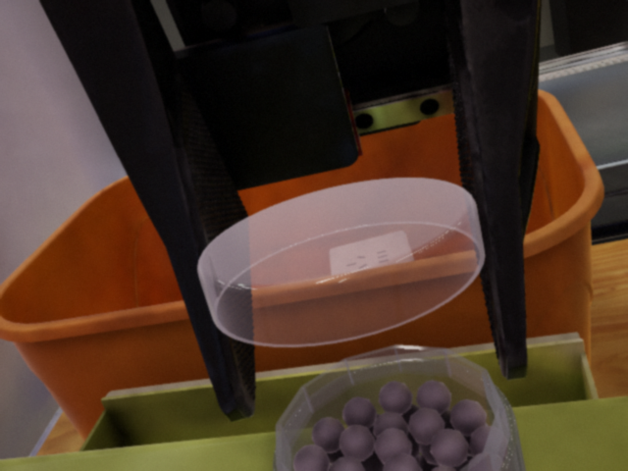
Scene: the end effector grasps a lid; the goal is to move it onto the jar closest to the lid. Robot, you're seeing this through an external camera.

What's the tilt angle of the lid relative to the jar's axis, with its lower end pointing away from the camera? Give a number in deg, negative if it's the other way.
-6
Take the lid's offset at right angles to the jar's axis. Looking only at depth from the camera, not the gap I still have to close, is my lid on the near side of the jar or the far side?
It's on the far side.
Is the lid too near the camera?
No
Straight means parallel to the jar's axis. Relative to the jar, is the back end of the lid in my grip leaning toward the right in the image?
Yes
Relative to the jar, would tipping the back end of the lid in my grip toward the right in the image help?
No
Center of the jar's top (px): (384, 416)
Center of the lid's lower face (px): (345, 274)
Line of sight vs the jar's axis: 50 degrees
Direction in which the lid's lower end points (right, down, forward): [0.24, 0.92, 0.32]
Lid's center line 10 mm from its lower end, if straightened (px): (333, 234)
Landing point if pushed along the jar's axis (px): (381, 396)
